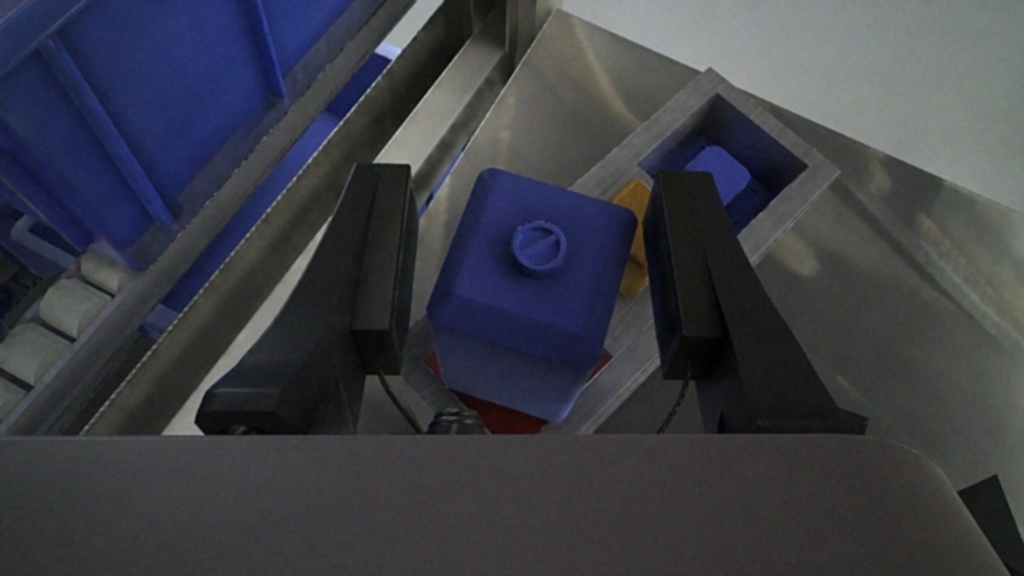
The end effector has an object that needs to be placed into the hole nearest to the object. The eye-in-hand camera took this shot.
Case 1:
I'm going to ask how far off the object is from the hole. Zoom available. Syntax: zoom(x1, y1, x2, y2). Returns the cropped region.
zoom(320, 150, 670, 500)
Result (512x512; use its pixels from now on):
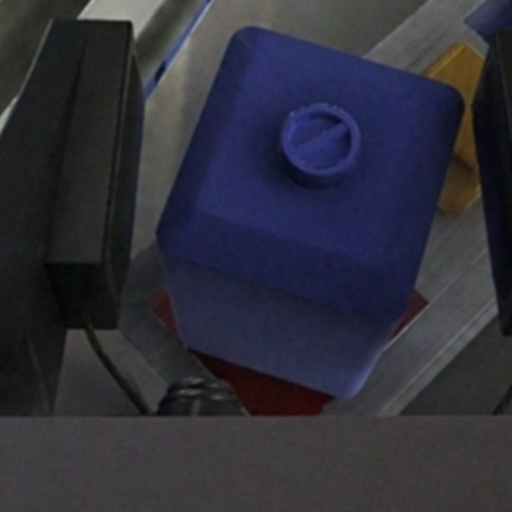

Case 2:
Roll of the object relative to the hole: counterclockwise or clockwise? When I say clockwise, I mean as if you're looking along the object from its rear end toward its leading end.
Counterclockwise

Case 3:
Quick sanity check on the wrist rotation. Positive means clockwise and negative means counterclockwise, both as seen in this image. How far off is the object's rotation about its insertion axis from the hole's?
-28°

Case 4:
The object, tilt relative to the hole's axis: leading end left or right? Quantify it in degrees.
1° left

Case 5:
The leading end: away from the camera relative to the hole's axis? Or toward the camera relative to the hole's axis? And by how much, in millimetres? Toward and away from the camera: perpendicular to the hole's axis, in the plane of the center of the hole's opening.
4.9 mm away

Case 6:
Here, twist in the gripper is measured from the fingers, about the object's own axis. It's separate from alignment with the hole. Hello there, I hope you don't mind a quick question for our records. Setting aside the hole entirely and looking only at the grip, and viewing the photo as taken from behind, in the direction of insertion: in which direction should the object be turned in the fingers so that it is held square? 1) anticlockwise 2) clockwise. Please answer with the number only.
1

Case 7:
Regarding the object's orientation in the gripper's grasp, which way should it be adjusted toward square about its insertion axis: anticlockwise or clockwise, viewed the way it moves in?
Anticlockwise

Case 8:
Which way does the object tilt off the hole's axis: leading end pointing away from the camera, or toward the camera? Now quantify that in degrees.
0°

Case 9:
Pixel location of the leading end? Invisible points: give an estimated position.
(294, 281)

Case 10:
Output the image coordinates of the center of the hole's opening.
(287, 303)

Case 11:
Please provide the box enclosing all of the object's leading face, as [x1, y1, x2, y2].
[172, 168, 409, 403]

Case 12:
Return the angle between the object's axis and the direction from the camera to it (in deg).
17

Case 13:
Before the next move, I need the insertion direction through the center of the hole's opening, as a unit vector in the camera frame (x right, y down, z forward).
[-0.03, 0.35, 0.94]

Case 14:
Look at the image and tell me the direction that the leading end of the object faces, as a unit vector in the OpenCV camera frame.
[-0.04, 0.36, 0.93]

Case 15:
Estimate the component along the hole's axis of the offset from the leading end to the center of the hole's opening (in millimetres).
2.4

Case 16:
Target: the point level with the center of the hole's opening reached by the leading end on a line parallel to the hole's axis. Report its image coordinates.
(293, 283)
